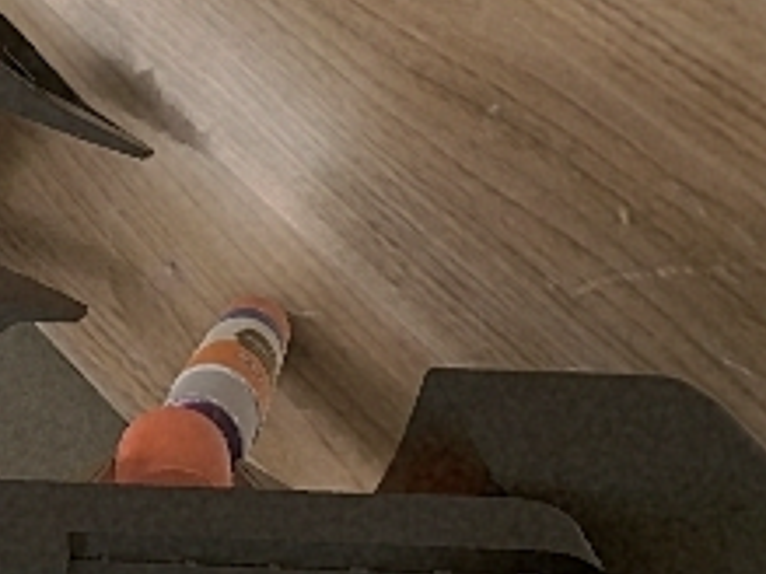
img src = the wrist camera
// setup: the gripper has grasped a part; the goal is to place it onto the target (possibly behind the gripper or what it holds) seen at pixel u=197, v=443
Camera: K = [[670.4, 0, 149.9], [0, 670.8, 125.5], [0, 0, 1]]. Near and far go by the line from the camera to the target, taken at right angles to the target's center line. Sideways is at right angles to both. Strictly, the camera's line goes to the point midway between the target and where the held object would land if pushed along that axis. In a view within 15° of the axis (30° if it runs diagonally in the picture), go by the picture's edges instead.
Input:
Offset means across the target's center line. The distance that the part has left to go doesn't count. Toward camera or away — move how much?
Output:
2.0 mm toward the camera.
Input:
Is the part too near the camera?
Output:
No
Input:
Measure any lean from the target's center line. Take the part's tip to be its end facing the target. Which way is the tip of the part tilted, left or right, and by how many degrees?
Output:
Left, 16 degrees
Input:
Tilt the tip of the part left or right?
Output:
Right
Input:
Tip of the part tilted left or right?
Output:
Left
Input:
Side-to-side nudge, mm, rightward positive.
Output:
3.5 mm
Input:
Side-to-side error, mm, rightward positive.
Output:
-3.5 mm
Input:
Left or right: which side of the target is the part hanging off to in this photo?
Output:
left
